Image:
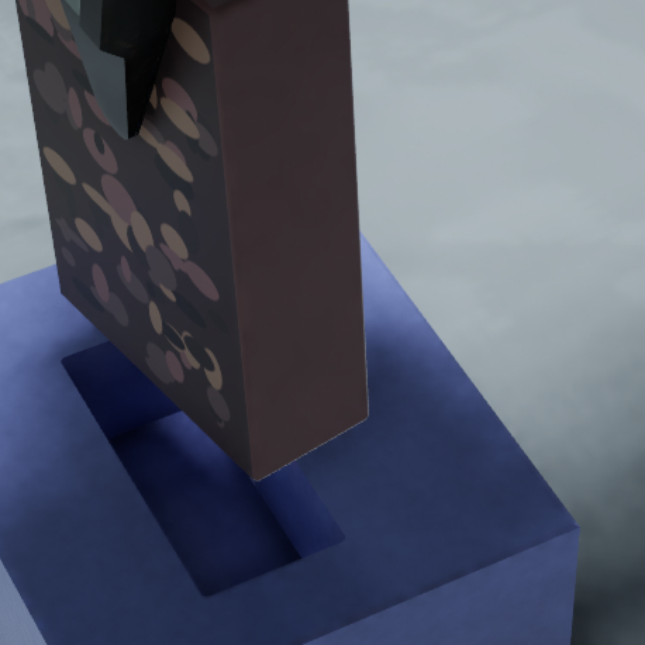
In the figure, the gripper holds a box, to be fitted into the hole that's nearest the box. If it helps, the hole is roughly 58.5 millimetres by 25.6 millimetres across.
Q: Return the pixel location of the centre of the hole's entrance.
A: (198, 446)
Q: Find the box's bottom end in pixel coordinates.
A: (211, 355)
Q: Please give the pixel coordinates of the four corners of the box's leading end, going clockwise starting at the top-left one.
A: (59, 294), (171, 236), (371, 419), (256, 485)
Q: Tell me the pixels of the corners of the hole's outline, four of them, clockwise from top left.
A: (58, 359), (194, 309), (347, 539), (203, 598)
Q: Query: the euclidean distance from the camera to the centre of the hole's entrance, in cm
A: 44.7 cm
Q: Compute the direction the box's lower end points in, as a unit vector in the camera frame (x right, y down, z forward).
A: [0.01, 0.73, 0.69]
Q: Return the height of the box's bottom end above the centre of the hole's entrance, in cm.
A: 2.58 cm
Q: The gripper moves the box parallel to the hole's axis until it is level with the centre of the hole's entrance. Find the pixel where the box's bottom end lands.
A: (218, 460)
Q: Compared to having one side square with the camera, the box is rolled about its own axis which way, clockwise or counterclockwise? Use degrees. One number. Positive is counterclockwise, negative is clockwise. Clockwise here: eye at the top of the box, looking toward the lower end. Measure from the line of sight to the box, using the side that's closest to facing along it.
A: 31
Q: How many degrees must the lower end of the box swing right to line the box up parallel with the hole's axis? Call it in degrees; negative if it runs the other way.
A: -1
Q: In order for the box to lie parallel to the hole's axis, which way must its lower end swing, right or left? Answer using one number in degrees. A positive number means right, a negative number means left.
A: -1
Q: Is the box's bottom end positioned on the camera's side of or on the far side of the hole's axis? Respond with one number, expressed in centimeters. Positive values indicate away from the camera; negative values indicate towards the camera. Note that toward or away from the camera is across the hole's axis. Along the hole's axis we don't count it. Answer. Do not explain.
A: -0.35
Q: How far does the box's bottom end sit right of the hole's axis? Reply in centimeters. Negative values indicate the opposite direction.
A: 0.31
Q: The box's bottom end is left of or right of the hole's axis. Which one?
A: Right
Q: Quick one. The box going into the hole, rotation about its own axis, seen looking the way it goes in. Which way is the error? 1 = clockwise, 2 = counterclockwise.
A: 2
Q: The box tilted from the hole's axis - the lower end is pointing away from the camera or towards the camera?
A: Towards
